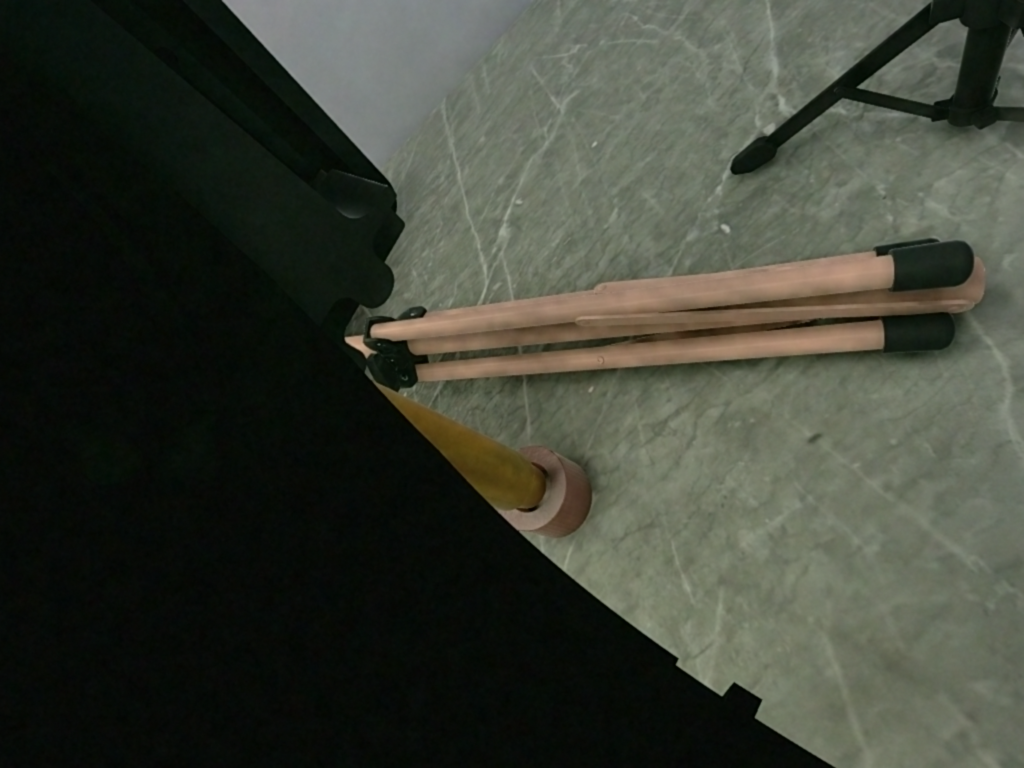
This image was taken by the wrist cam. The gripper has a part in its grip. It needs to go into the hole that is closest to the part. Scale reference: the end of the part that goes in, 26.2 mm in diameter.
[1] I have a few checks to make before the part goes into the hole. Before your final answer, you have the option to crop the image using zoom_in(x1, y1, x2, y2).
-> zoom_in(430, 390, 610, 570)
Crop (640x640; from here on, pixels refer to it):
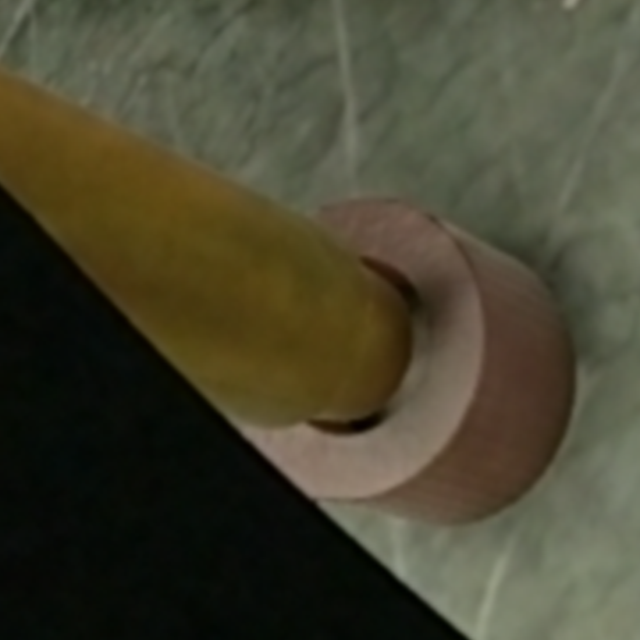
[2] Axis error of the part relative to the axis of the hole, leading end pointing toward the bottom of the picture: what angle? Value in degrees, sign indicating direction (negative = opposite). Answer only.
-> -1
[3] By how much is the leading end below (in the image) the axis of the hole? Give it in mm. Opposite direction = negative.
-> +0.1
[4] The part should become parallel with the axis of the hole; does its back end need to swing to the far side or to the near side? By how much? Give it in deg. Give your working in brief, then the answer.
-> Leading end at (349, 345)
50 mm back along its center line: (166, 281)
If it were straight, that would be at (154, 271)
The difference has a component of 14.5 px to the near side
At about 5.76 px/mm, that's 14.5 / 5.76 = 2.5 mm
Its back end leans asin(2.5 / 50) = 3° that way, so its leading end points to the far side
Answer: far side, 3°
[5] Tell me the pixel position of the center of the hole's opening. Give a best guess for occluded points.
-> (349, 344)
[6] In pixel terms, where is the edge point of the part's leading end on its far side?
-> (290, 322)
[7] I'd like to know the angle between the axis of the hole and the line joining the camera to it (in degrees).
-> 33°
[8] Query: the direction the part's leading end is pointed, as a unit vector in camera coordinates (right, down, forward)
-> [0.51, 0.34, 0.79]
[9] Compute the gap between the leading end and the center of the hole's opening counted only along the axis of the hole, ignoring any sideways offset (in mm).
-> 2.5 mm
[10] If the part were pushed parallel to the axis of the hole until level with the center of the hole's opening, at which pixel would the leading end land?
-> (357, 348)
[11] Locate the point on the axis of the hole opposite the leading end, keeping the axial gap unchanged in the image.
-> (341, 341)
